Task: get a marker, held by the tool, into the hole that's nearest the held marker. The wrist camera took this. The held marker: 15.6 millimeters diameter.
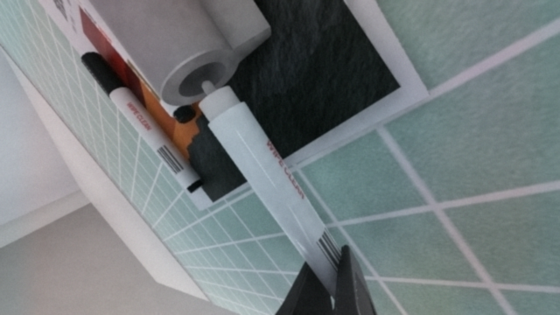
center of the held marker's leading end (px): (204, 81)
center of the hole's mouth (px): (203, 80)
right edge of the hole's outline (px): (225, 66)
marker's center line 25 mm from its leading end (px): (245, 141)
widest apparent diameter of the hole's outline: 54 px
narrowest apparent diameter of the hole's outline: 24 px
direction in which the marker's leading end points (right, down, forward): [-0.54, -0.82, -0.20]
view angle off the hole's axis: 66.4 degrees
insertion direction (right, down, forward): [-0.57, -0.82, -0.08]
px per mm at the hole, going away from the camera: 1.2
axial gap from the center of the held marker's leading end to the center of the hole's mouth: 1.9 mm
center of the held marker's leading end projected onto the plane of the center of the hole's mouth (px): (201, 76)
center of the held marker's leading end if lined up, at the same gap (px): (206, 84)

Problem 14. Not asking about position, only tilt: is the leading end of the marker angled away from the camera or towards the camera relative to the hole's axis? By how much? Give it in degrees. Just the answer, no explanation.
6.8 degrees towards

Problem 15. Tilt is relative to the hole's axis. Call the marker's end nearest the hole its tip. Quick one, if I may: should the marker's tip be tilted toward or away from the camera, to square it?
Away

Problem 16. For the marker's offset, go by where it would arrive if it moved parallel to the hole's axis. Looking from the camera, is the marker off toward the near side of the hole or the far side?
Near side
